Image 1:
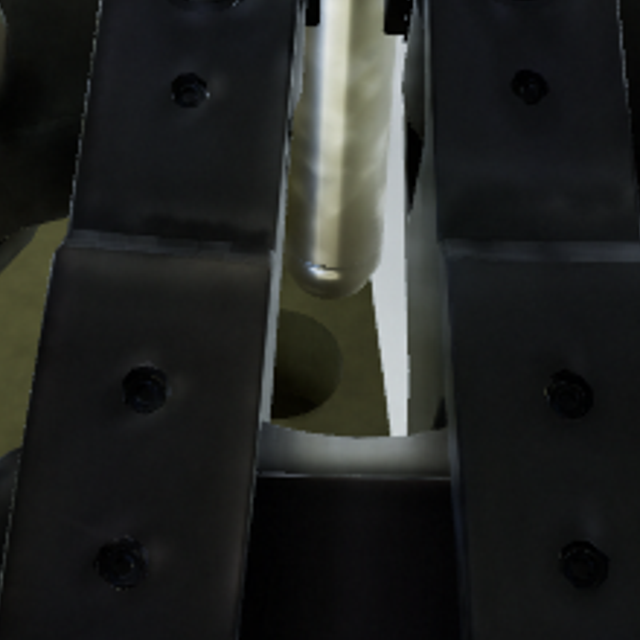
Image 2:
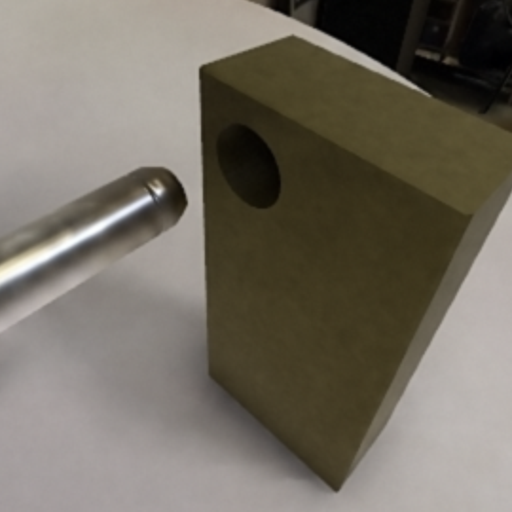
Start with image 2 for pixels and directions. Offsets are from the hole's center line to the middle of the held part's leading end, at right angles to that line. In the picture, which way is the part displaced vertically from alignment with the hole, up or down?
Up
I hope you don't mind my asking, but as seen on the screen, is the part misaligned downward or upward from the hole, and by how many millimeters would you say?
Upward, 3 mm
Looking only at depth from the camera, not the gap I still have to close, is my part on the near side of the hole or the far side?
It's on the far side.
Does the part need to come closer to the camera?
Yes.
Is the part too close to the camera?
No.
